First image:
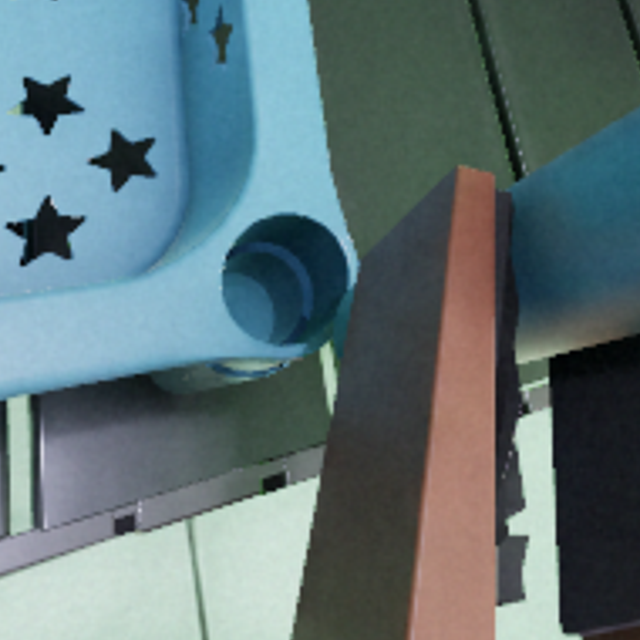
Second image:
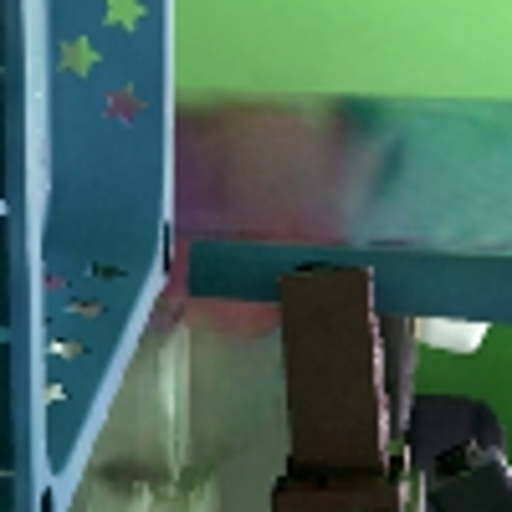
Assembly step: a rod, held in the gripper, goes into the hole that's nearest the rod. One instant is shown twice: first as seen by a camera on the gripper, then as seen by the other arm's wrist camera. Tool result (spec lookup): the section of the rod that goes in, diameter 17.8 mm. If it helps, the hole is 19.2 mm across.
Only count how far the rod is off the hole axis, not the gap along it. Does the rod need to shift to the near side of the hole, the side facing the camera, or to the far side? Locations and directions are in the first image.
near

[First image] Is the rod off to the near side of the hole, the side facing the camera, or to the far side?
far

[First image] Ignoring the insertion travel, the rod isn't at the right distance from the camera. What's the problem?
It's too far from the camera.

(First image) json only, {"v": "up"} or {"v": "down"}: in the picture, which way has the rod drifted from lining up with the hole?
{"v": "down"}
